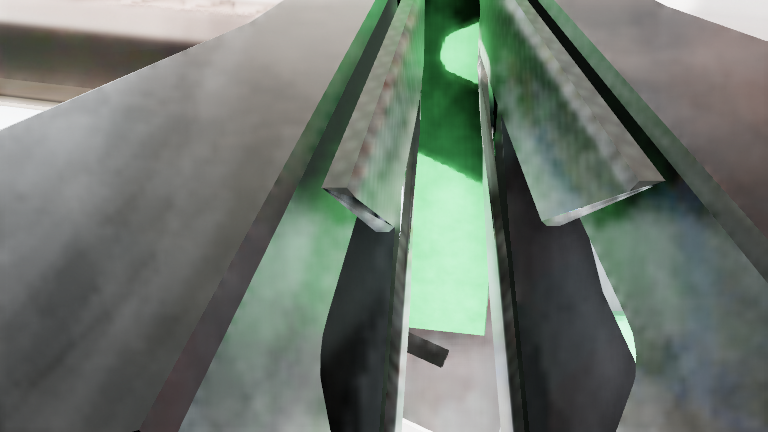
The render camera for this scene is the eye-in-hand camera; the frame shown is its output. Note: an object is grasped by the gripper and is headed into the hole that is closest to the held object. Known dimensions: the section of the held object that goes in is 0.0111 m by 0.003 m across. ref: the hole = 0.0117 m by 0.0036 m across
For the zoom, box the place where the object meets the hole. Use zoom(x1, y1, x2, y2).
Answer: zoom(290, 82, 640, 432)
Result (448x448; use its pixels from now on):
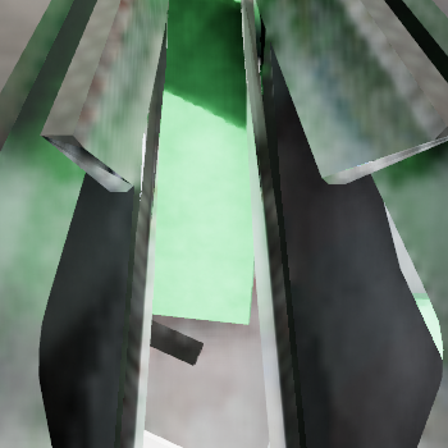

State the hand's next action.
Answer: Swing the object's back end 13.0° to the right, pivoting on its leading end. Turn it 13.3° clockwise, as seen from its back end. Move the object 4 mm to the left and 2 mm away from the viewer. Then slide it straight in.

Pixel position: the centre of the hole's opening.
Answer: (154, 334)

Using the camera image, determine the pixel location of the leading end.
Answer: (200, 310)

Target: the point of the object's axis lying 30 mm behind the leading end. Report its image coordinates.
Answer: (206, 102)

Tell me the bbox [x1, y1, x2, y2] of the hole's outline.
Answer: [104, 303, 204, 366]

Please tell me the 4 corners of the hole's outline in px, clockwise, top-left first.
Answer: (116, 303), (204, 343), (194, 366), (104, 325)

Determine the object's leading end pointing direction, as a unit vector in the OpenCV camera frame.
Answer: [0.04, 0.73, 0.69]

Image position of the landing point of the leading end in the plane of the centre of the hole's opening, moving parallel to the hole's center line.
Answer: (181, 356)

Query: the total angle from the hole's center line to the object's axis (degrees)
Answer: 13.1°
